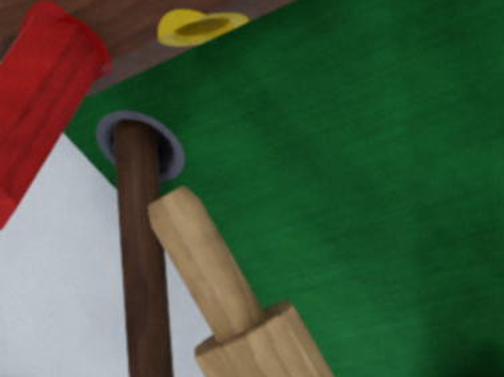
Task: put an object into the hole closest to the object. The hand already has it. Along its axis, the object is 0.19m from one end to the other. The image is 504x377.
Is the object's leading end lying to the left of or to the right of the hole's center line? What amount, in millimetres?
Left, 10.6 mm
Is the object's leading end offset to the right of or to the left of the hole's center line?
Left
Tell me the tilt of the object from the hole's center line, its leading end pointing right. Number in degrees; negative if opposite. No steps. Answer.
-18
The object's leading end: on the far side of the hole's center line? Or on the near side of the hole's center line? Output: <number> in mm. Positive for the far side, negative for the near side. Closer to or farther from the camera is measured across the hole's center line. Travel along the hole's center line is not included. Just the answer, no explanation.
-4.9
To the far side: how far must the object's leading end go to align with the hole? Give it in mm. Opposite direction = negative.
+4.9
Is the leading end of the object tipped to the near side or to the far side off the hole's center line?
Near side
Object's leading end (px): [165, 194]
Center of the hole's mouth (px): [203, 29]
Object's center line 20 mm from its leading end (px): [234, 314]
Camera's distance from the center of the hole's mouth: 14.4 cm
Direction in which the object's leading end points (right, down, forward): [-0.49, -0.87, -0.06]
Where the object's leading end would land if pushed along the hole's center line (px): [131, 34]
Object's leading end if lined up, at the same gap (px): [236, 184]
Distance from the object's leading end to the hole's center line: 11.6 mm
